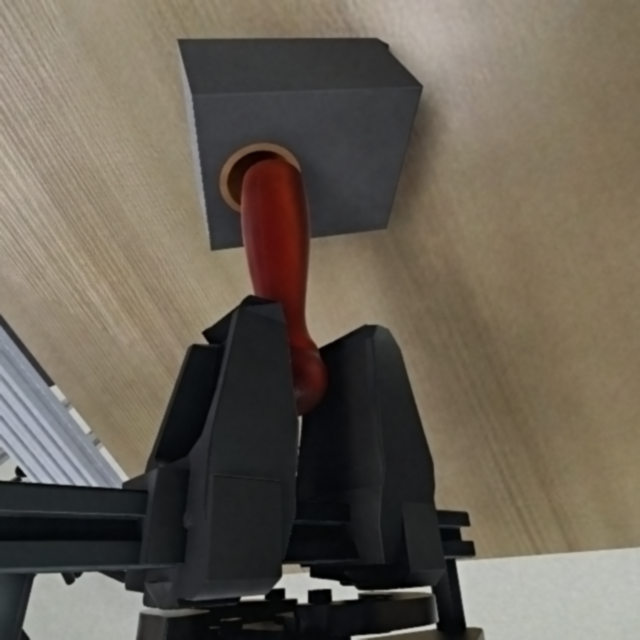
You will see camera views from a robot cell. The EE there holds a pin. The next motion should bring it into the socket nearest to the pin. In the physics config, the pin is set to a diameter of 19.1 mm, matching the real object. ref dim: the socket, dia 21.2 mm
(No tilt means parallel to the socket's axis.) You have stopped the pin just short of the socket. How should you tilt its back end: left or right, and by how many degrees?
Right, 12.4°
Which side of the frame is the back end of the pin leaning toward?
Left
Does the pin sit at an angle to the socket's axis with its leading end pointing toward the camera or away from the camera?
Toward
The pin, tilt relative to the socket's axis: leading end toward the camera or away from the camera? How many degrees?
Toward, 4.6 deg
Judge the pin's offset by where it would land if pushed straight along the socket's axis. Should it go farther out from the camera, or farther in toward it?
Farther out from the camera, 3.3 mm.
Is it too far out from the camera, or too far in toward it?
Too far in toward the camera, 3.3 mm.
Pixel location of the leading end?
[273, 182]
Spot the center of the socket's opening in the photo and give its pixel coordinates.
[261, 182]
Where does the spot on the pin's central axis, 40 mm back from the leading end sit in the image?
[280, 293]
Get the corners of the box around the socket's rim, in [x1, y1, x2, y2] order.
[227, 150, 294, 210]
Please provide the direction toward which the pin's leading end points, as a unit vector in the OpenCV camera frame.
[-0.10, -0.85, 0.52]
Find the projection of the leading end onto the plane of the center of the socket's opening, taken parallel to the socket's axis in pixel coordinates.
[268, 169]
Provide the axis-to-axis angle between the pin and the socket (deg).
13.2 deg
